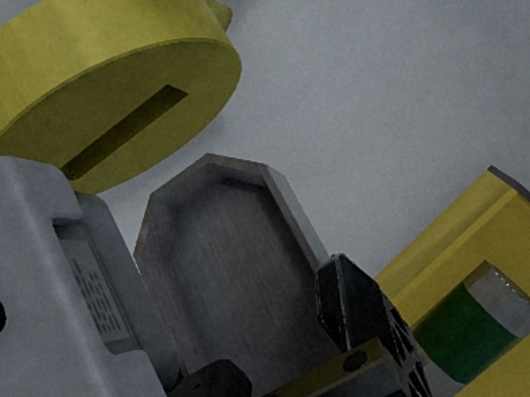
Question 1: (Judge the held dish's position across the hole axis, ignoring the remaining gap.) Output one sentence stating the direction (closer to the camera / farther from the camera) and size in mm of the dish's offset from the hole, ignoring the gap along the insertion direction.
The dish is 3.9 mm closer to the camera.

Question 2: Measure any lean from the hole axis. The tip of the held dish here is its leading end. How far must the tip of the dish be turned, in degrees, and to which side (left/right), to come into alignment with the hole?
4 degrees, left

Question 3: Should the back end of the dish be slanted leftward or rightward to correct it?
It should be slanted rightward.

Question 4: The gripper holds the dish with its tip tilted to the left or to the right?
The tip is tilted to the right.

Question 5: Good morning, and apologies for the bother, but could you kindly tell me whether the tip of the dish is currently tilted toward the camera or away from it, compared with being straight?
Away

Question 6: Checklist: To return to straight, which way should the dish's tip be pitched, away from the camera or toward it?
The tip should be pitched 11° toward the camera.

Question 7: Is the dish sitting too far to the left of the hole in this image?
No

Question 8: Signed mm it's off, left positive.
-16.5 mm
